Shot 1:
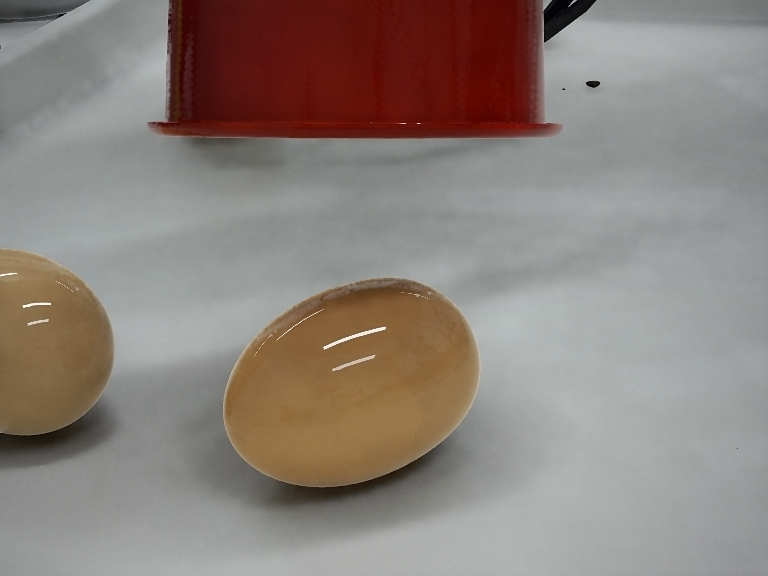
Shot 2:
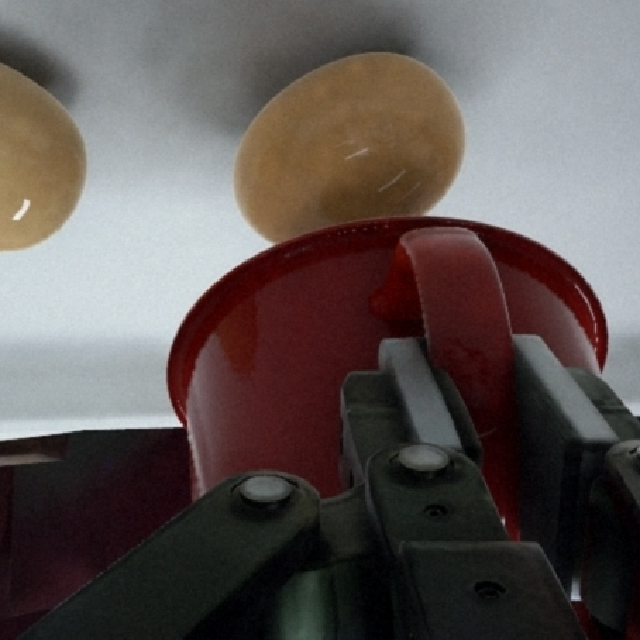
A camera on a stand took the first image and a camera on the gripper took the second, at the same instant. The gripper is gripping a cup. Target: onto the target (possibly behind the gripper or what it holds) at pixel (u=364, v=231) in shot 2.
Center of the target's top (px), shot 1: [362, 290]
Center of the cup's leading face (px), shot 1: [354, 138]
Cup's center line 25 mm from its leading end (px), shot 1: [355, 25]
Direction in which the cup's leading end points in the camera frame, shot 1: [-0.01, 0.99, 0.10]
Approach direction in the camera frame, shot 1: [0.04, 0.93, 0.37]
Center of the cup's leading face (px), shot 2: [379, 362]
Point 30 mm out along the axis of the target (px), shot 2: [380, 349]
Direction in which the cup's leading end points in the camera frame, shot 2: [0.00, -0.70, 0.71]
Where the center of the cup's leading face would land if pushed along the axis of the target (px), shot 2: [360, 222]
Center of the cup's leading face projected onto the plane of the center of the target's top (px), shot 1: [360, 283]
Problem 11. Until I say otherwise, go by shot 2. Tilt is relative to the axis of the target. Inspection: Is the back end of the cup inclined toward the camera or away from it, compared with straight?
The back end is inclined 16° toward the camera.
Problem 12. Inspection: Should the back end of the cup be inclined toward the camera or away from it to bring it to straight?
The back end should be inclined 16° away from the camera.
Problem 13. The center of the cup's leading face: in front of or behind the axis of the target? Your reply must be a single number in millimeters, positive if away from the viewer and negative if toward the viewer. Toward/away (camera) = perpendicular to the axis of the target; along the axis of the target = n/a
-4.1
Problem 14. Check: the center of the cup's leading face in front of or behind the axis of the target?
In front
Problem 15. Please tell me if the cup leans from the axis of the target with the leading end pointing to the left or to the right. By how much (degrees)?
Left, 2 deg
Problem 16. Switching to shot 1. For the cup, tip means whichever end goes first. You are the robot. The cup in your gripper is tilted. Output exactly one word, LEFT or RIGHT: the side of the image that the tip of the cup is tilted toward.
LEFT
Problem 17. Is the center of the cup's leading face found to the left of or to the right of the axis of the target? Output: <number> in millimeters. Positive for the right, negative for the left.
-0.2
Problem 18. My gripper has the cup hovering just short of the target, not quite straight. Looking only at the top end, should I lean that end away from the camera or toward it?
Toward the camera.
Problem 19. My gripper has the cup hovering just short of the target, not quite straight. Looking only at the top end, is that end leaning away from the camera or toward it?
Away from the camera.
